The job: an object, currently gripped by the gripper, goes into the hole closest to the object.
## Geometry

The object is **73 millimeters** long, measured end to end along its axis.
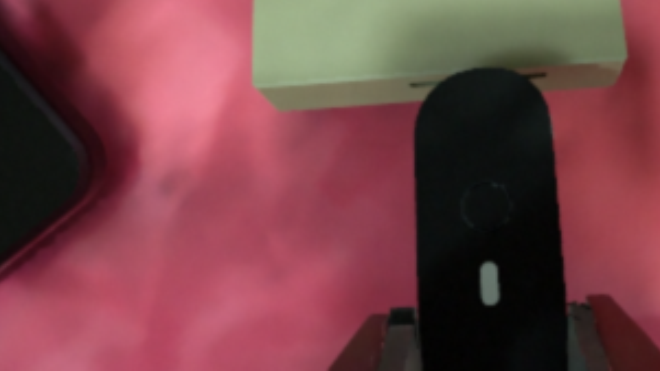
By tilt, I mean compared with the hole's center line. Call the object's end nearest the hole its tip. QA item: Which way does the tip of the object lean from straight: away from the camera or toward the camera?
The tip leans 1.9° away from the camera.
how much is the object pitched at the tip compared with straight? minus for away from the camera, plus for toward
-1.9°
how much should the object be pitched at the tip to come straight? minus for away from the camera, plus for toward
+1.9°
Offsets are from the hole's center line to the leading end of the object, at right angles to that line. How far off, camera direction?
8.3 mm too close to the camera.
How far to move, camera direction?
8.3 mm away from the camera.
